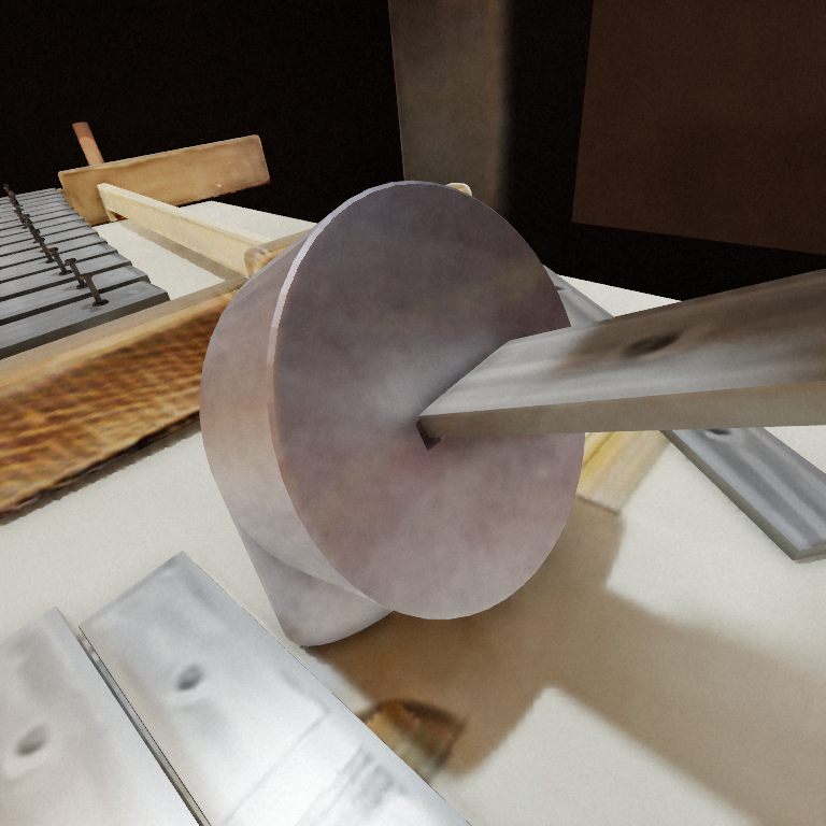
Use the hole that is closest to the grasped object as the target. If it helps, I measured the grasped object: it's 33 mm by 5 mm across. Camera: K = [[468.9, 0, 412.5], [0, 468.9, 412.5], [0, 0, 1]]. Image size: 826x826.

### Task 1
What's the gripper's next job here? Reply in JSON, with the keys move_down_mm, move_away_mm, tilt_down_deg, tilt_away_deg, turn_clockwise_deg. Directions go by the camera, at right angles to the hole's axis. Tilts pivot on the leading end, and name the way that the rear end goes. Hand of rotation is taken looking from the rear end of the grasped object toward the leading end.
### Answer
{"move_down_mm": 2.5, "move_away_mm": 1.1, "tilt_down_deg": 0, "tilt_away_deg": 0, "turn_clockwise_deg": 3}

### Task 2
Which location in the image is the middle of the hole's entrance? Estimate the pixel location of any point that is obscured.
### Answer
(473, 395)

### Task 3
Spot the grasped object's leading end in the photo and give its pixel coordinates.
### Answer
(472, 383)

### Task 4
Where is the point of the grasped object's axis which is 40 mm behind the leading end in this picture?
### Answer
(675, 353)

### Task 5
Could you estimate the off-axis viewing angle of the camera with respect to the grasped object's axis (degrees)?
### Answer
46.9 deg

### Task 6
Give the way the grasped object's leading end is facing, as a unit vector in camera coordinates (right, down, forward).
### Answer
[-0.63, 0.06, 0.77]

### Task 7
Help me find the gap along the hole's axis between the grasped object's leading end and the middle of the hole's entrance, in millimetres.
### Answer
1 mm

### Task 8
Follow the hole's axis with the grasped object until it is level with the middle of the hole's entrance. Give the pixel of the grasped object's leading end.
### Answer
(468, 384)
